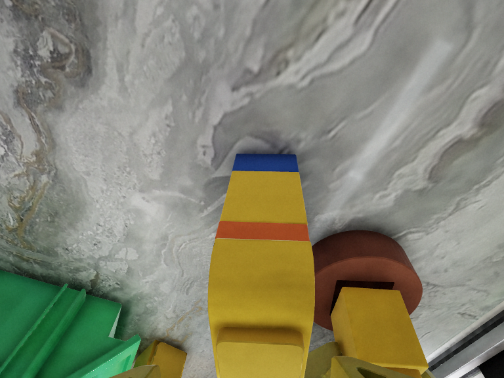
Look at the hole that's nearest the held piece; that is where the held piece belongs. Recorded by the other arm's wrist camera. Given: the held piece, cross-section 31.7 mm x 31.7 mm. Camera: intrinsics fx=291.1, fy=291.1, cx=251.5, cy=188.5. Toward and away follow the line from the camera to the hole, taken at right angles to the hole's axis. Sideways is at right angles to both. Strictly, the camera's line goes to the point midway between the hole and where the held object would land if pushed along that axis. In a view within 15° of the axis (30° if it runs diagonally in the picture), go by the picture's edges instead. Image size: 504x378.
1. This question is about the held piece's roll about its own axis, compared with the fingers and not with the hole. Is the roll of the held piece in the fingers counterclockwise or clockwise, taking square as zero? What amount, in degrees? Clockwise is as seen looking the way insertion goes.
1° clockwise
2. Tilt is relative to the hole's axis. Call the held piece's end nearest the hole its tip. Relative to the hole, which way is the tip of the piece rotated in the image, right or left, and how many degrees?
Right, 2 degrees
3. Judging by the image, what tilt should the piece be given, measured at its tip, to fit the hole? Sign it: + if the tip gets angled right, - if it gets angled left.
-2°
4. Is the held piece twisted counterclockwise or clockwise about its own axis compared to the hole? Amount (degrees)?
3° clockwise
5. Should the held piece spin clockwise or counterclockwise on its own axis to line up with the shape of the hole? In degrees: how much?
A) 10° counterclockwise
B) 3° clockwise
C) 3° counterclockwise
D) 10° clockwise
C
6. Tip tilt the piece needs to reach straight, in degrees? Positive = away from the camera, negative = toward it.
+7°
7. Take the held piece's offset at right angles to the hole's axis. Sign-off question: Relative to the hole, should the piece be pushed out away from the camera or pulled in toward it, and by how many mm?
Out away from the camera, 1.8 mm
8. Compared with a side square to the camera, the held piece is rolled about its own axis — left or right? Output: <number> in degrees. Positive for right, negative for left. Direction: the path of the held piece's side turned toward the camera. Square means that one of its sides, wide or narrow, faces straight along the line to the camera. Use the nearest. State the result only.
+23
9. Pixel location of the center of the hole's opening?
(360, 299)
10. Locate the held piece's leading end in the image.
(363, 303)
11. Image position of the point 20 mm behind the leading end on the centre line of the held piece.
(372, 338)
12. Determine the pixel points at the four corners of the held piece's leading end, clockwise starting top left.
(342, 286), (400, 290), (381, 319), (330, 315)
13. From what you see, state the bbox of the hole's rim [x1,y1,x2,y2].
[329, 280, 394, 317]
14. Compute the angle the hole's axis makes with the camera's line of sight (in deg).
53
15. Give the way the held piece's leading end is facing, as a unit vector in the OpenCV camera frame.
[0.05, -0.62, 0.78]
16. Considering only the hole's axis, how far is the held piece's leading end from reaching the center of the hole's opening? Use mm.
4.2 mm
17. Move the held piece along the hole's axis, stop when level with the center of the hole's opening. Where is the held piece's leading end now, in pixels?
(361, 297)
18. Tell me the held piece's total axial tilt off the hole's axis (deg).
7
